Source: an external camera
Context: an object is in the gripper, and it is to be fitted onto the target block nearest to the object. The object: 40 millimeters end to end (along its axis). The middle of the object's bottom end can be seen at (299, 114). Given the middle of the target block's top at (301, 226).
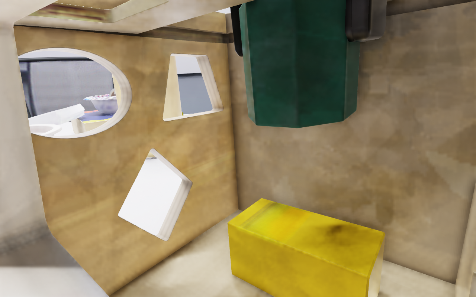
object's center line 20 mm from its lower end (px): (297, 59)
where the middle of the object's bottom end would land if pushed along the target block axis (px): (299, 223)
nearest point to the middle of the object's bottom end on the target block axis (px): (301, 115)
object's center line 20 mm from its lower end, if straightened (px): (299, 59)
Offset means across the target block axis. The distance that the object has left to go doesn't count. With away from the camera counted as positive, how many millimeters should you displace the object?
-2.1 mm
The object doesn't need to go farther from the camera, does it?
No, it doesn't.
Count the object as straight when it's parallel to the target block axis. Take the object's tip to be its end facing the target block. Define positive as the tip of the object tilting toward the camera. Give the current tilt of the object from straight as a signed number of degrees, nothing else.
-4
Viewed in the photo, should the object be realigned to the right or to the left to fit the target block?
Right
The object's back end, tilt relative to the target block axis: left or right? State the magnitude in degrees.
2° left
